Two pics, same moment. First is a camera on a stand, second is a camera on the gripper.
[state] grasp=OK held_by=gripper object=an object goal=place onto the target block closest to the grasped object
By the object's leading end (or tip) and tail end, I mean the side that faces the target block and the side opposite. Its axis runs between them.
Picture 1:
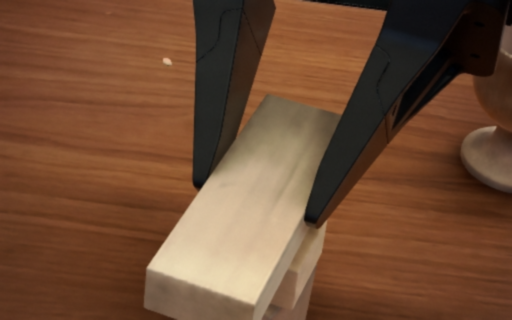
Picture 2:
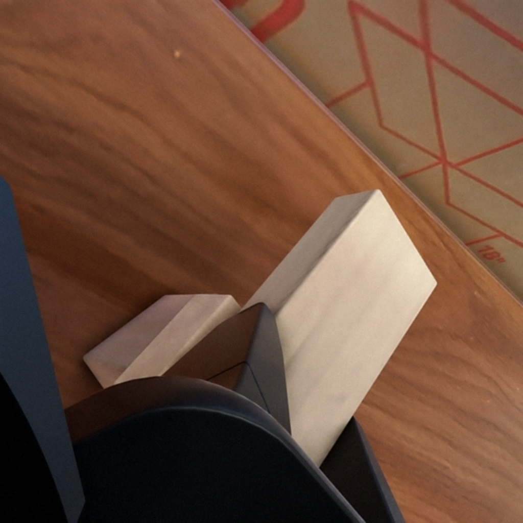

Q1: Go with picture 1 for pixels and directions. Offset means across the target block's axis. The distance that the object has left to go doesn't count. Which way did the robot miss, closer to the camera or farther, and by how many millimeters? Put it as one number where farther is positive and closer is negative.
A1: -4.4 mm

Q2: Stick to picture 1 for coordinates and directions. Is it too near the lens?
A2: Yes

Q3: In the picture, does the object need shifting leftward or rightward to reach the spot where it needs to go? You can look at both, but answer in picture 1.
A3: It needs shifting rightward.

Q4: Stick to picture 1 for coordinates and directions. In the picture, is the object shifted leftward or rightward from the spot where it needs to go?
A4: It's shifted leftward.

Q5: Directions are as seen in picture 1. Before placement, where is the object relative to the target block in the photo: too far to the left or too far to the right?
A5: It's too far to the left.
